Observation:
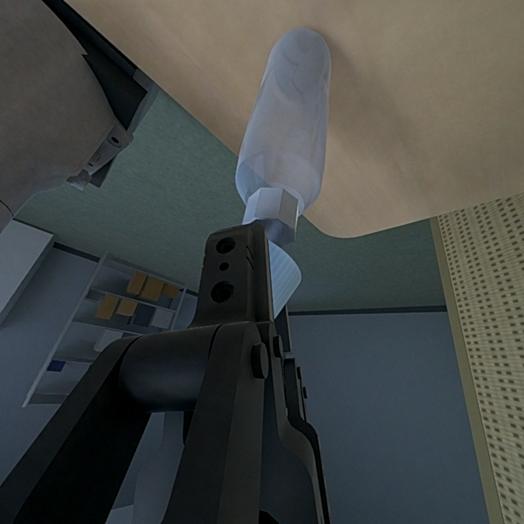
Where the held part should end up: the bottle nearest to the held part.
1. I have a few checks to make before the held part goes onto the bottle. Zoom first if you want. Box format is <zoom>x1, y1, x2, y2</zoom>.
<zoom>200, 180, 340, 320</zoom>
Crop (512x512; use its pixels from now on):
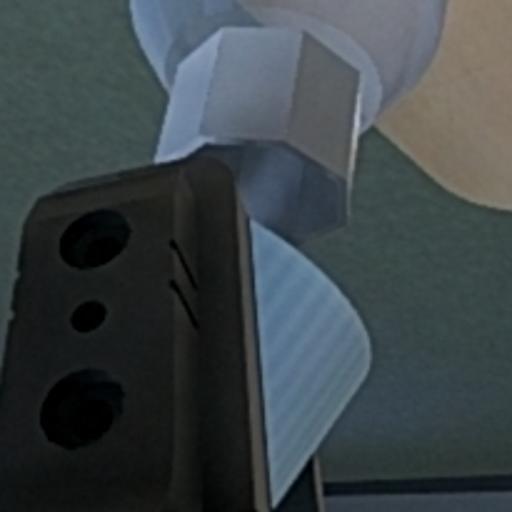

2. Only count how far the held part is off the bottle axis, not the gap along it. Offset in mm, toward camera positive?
6 mm

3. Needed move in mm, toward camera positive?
-6 mm

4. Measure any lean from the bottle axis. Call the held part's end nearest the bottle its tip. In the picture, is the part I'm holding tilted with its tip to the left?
No

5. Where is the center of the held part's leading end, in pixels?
(253, 291)

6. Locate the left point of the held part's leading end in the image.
(142, 220)

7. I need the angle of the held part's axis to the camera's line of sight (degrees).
68

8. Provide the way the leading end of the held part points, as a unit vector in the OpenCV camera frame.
[0.56, -0.75, 0.35]

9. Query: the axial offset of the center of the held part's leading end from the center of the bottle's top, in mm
17

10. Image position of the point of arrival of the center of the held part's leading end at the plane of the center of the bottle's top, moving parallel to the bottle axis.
(273, 174)
